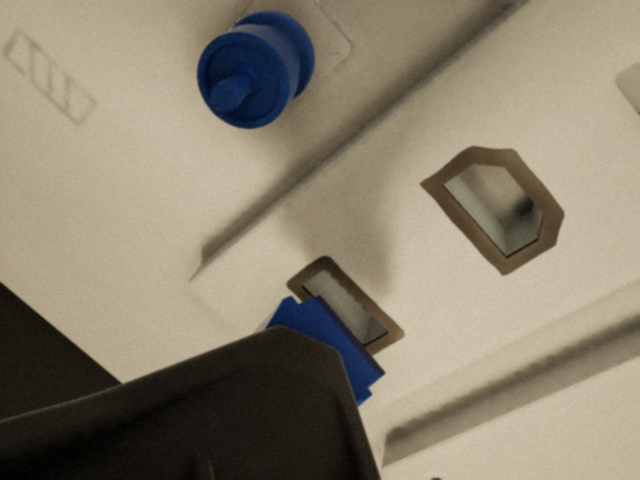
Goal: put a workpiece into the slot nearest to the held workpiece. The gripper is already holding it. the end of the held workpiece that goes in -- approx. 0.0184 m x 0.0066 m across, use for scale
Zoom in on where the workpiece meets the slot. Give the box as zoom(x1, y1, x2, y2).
zoom(160, 160, 410, 410)
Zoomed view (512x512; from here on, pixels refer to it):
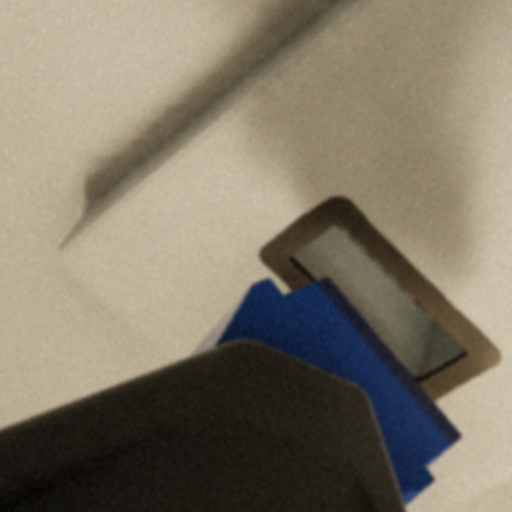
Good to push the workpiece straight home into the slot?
Not yet. Tilt the workpiece's rear end 22.4° to the right and 15.6° away from the viewer, pivoting on its leading end. Twist it 11.3° clockwise, as seen from its rear end. Move the workpiece 0.12 cm to the left and 0.23 cm away from the viewer. Then guide it straight in.
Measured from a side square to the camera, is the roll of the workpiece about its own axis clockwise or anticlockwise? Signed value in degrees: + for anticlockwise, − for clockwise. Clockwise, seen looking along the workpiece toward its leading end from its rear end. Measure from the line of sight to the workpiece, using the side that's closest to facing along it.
+11.3
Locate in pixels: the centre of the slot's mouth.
[379, 306]
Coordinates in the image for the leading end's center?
[372, 376]
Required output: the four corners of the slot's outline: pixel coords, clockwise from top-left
[286, 258], [339, 221], [471, 353], [416, 385]
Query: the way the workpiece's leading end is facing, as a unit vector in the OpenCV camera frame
[0.51, -0.13, 0.85]
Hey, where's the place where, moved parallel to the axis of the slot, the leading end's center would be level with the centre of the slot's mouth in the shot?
[396, 292]
